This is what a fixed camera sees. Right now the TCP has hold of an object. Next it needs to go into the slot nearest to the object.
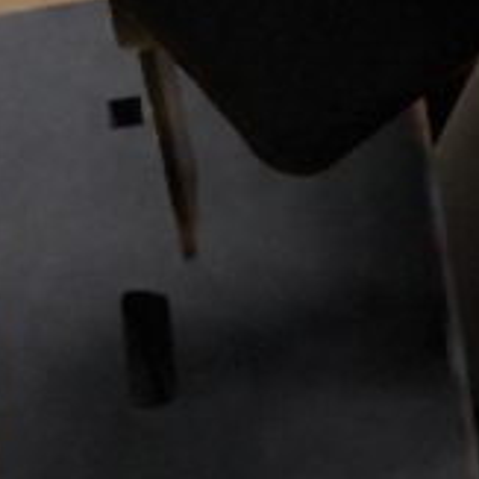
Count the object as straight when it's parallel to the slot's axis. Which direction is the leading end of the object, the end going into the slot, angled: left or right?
left
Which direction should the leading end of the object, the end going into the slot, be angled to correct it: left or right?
right
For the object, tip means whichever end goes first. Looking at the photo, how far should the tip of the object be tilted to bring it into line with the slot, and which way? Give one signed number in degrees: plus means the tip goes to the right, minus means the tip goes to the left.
4°
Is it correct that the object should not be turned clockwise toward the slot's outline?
Yes
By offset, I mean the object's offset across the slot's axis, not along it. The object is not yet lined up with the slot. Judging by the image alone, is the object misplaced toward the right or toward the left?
Toward the right
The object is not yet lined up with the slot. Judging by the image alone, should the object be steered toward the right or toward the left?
Toward the left
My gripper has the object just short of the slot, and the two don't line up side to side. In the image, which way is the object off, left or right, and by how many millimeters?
Right, 6.7 mm
